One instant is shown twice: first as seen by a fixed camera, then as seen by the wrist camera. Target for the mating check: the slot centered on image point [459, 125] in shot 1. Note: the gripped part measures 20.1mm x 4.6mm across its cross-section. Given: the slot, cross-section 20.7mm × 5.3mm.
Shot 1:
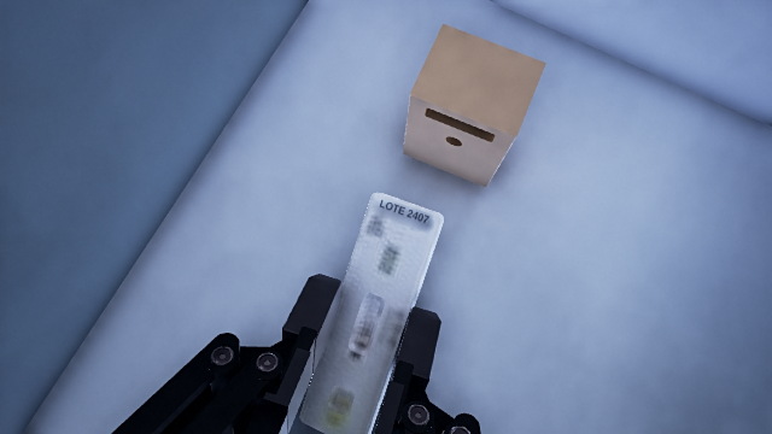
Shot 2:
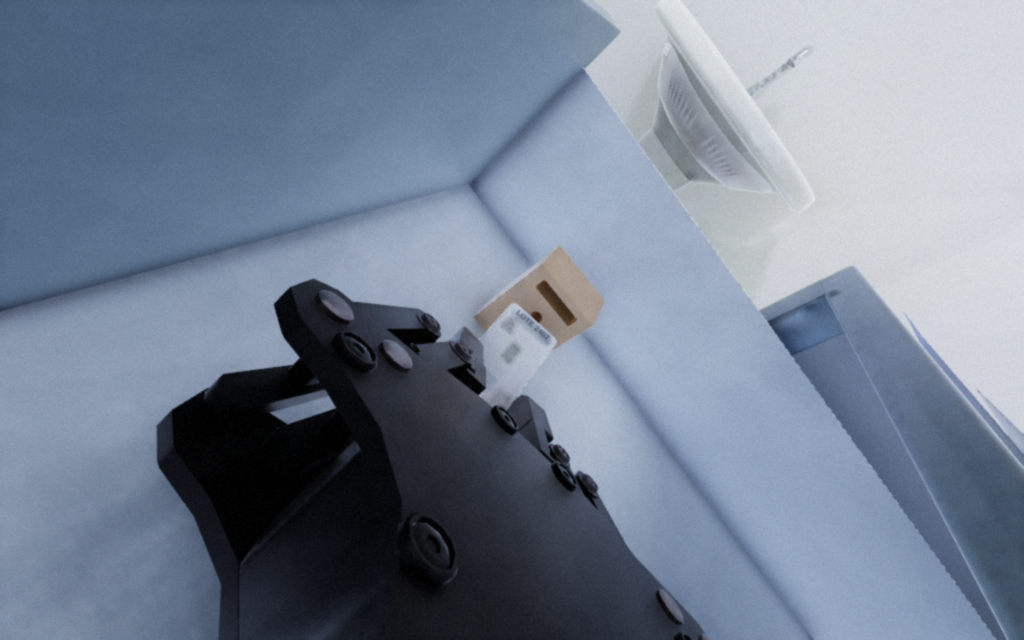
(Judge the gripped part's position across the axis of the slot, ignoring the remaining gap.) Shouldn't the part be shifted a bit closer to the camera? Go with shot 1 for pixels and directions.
No

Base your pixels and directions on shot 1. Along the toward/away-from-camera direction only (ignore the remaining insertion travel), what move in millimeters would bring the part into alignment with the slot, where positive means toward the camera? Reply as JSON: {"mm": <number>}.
{"mm": -3.3}

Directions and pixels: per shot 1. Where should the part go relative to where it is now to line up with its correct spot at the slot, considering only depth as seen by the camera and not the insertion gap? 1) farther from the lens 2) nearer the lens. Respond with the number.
1

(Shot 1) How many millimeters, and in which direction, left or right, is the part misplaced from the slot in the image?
4.0 mm, left

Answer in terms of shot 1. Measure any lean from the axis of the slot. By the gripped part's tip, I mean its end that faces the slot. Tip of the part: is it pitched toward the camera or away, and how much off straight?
Toward, 22°

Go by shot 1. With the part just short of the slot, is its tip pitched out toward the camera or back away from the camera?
Out toward the camera

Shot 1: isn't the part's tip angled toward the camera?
yes

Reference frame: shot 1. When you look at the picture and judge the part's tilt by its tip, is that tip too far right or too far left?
The tip is too far left.
